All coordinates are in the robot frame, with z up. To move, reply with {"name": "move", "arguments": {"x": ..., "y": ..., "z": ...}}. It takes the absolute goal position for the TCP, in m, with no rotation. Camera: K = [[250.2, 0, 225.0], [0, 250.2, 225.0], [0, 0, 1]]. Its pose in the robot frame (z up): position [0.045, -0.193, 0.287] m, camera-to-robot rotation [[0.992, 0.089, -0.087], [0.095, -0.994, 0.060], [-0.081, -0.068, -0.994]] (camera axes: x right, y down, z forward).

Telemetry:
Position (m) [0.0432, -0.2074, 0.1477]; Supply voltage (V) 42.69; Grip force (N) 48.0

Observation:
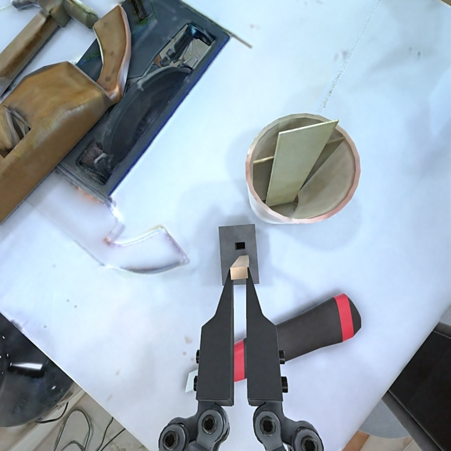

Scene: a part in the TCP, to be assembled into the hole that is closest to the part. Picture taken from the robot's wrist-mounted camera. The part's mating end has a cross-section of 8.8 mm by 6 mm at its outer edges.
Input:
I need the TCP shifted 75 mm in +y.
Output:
{"name": "move", "arguments": {"x": 0.0432, "y": -0.1324, "z": 0.1477}}
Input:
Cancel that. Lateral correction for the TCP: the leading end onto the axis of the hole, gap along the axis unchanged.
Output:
{"name": "move", "arguments": {"x": 0.0379, "y": -0.1959, "z": 0.1477}}
